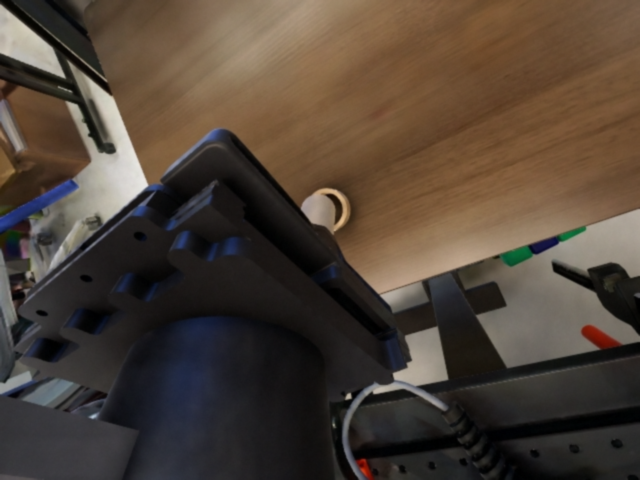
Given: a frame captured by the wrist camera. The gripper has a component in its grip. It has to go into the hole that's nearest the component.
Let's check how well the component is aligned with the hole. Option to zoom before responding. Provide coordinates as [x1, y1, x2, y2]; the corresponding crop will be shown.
[270, 160, 370, 260]
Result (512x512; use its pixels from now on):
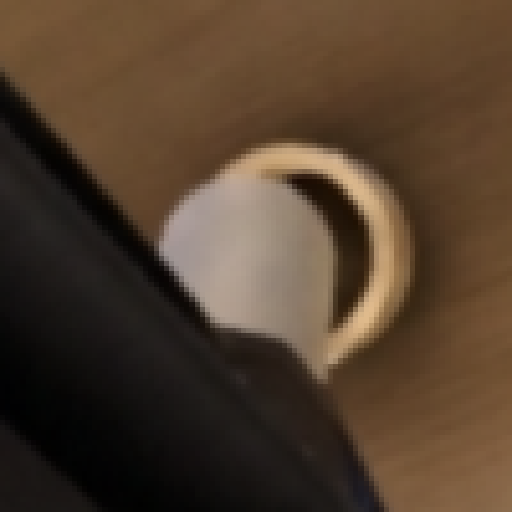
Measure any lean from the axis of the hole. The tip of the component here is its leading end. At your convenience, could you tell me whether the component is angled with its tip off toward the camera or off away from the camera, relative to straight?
Away
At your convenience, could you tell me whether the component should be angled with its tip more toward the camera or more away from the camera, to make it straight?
Toward
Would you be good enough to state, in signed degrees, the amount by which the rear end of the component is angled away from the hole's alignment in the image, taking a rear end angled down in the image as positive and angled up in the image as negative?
+21.9°
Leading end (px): (248, 257)
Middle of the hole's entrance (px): (285, 257)
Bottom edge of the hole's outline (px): (284, 347)
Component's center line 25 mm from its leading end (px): (235, 318)
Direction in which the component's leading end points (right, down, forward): [0.07, -0.47, 0.88]
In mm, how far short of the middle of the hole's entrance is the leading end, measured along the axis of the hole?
Unclear at this size: roughly 0 to 27 mm. A closer look would settle it.
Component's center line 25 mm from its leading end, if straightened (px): (195, 256)
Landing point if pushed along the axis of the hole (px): (286, 257)
